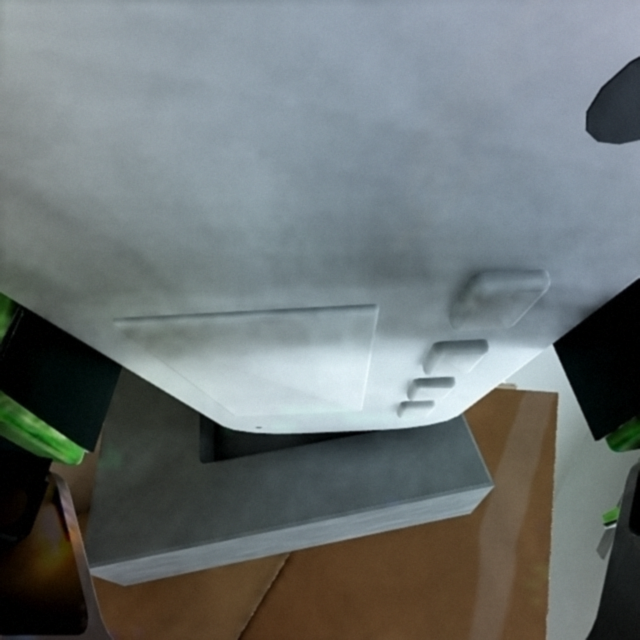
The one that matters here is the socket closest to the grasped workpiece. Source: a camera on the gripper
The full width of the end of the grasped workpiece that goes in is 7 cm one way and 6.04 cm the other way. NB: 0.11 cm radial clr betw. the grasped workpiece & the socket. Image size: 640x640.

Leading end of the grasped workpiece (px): (335, 347)
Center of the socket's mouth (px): (294, 367)
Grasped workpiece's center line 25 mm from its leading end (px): (333, 320)
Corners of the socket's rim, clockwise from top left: (200, 320), (366, 294), (411, 424), (199, 465)
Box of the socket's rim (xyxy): [199, 294, 411, 465]
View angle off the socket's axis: 33.3°
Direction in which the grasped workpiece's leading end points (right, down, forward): [0.06, 0.40, 0.92]
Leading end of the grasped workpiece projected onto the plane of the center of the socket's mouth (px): (335, 365)

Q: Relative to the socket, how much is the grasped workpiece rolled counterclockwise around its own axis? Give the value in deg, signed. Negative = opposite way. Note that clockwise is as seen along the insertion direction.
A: -9.1

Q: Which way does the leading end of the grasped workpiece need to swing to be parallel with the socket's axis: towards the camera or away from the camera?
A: Towards

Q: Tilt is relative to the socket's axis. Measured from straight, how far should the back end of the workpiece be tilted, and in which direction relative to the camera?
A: 15.7°, away from the camera

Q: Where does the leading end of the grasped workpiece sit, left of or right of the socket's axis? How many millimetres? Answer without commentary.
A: 16 mm right

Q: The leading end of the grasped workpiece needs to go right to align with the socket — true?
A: No

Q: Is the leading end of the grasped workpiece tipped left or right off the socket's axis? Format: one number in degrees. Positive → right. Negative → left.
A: 2.4
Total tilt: 15.9°
